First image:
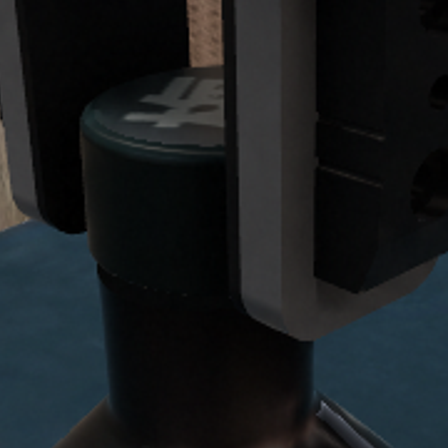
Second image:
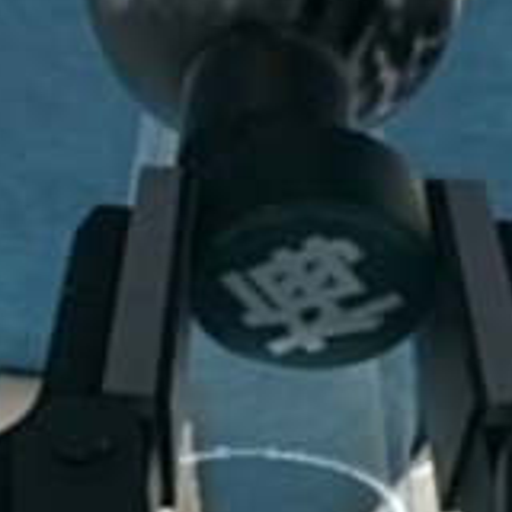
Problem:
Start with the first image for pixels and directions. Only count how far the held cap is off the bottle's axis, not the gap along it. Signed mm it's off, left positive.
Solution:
-3 mm
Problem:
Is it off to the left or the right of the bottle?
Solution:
right
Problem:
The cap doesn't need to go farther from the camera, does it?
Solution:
Yes, it does.
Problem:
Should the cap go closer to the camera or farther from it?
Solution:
Farther
